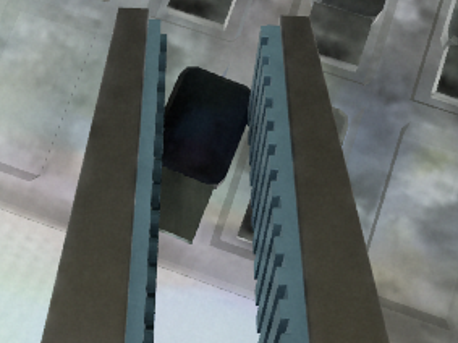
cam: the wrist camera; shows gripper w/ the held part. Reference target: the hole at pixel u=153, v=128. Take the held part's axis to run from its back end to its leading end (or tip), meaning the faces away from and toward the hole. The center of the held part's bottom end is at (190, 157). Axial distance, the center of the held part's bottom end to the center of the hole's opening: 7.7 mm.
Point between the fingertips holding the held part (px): (209, 79)
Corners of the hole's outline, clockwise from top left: (136, 32), (230, 62), (170, 231), (73, 196)
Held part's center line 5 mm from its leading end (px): (191, 151)
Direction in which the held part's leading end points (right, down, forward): [-0.03, 0.29, 0.96]
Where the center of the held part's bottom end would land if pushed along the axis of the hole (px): (192, 164)
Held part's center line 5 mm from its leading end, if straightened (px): (189, 152)
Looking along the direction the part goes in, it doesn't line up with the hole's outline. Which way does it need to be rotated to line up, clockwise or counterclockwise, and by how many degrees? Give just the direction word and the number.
counterclockwise 2.5
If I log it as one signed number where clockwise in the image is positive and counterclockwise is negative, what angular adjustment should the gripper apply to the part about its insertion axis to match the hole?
-2.5°
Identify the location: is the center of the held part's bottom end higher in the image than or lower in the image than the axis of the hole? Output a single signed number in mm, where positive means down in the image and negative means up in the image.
7.0
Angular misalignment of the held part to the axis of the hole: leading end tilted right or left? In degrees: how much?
Left, 4.6°
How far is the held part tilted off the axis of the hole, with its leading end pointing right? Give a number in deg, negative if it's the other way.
-4.6
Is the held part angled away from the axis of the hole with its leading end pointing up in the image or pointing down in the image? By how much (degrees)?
Down, 2.5°
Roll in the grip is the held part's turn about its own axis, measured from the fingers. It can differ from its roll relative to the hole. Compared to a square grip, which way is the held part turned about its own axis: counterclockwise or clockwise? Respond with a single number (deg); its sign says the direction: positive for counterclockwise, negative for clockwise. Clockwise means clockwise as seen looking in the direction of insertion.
-20.2
